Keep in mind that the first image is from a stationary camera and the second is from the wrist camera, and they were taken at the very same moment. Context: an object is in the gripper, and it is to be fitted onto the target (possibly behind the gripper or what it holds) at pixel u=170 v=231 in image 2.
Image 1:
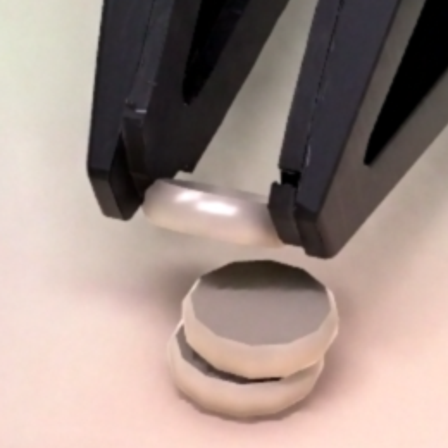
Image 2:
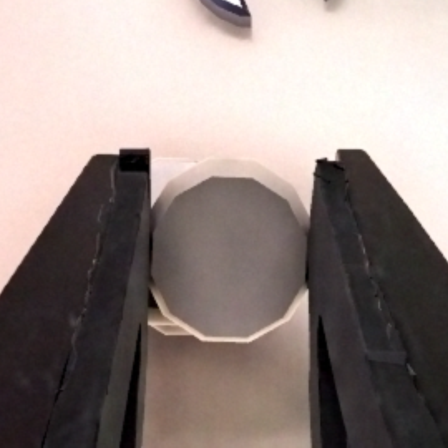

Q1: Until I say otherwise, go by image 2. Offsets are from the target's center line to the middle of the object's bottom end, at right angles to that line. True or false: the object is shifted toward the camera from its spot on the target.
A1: True

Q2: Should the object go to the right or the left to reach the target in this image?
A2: The left

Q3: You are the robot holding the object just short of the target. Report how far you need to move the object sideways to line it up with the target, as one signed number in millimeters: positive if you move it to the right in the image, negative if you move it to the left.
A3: -5.5 mm

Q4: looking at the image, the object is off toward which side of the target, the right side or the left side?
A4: the right side

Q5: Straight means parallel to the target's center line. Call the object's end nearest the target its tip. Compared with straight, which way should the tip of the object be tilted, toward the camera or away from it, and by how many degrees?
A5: Toward the camera, 33.4°

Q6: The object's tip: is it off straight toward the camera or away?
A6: Away, by 33.4°.

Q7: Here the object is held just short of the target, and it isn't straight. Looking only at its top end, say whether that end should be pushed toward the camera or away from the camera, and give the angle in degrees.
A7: Away from the camera, 33.4°
